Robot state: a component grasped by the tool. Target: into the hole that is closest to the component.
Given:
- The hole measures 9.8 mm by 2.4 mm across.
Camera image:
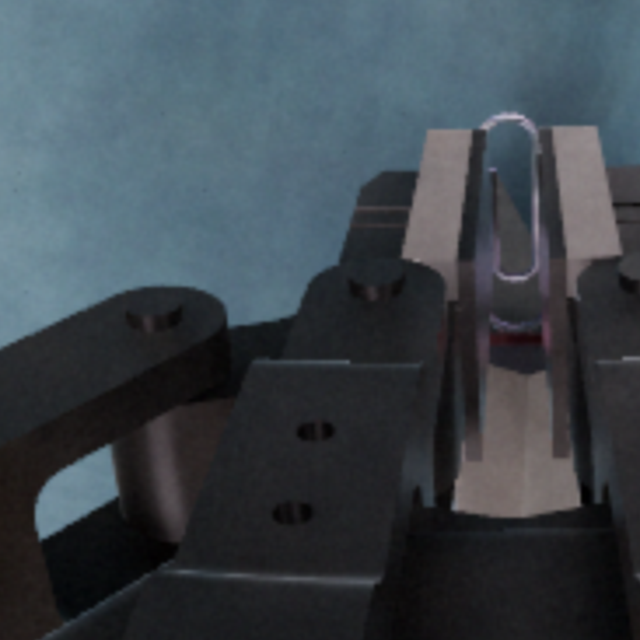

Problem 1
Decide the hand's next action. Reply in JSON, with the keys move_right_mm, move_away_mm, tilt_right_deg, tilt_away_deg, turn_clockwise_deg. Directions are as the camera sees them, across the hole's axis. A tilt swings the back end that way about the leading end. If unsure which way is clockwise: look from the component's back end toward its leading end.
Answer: {"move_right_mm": 0.6, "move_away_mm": -1.5, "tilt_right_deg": 4, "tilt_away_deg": -1, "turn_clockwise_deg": -1}

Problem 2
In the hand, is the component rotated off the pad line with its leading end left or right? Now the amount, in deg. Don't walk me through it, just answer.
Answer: 0 deg

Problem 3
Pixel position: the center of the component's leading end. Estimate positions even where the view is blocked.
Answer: [518, 332]

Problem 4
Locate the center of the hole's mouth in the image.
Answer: [522, 339]

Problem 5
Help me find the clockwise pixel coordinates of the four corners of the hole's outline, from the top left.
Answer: [481, 334], [562, 334], [564, 344], [482, 344]

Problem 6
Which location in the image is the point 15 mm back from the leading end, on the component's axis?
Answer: [514, 221]

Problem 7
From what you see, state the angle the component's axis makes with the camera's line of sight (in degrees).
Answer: 61

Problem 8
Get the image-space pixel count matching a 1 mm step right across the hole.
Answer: 8.3

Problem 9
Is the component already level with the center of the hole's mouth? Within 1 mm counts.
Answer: Yes

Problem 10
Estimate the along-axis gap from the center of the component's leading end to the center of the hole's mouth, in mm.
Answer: 0.1

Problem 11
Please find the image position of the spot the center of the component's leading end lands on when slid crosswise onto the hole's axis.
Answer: [522, 338]

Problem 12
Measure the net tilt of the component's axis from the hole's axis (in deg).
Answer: 4
